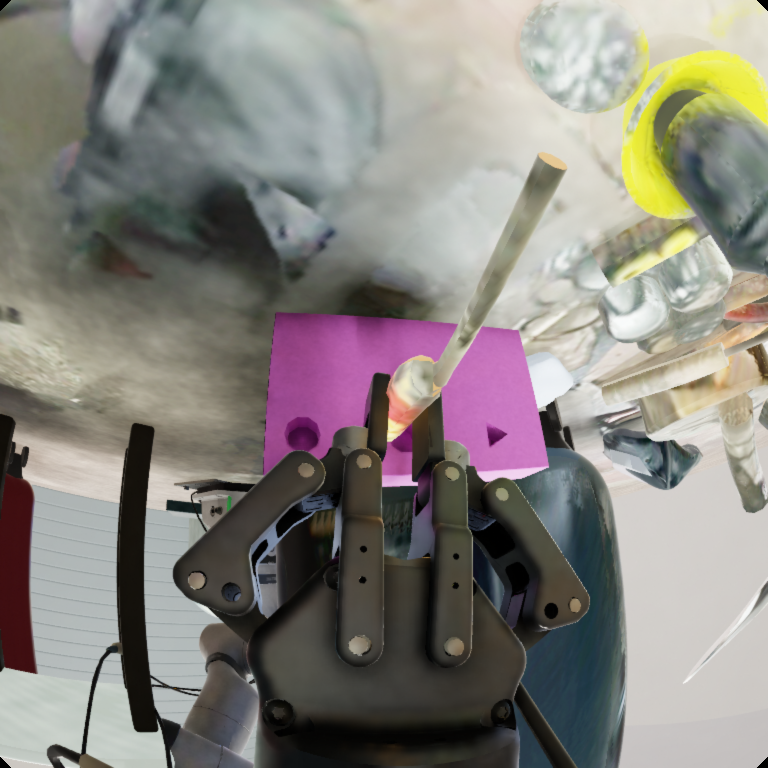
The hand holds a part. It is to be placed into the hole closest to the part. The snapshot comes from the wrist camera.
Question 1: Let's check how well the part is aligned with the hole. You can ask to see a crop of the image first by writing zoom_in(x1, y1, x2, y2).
zoom_in(290, 330, 430, 470)
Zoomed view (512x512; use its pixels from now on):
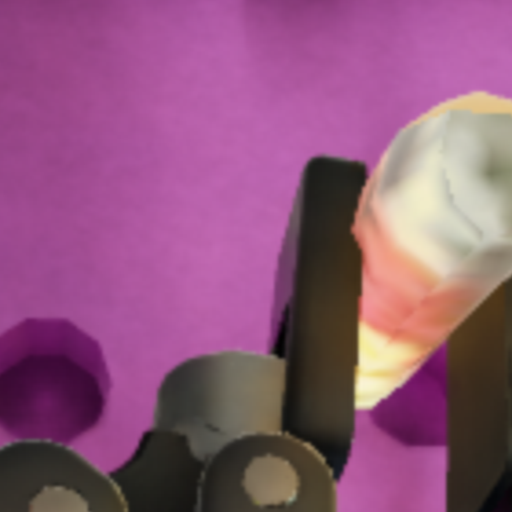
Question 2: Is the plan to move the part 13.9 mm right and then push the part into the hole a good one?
Not yet. Tilt the part's back end 4° up in the image, pivoting on its leading end. Then make that move, and guide it straight in.
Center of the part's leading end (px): (349, 348)
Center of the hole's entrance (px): (420, 385)
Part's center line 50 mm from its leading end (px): (427, 225)
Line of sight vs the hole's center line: 23°
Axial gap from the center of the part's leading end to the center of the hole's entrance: 13.4 mm
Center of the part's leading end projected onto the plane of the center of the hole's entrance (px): (331, 377)
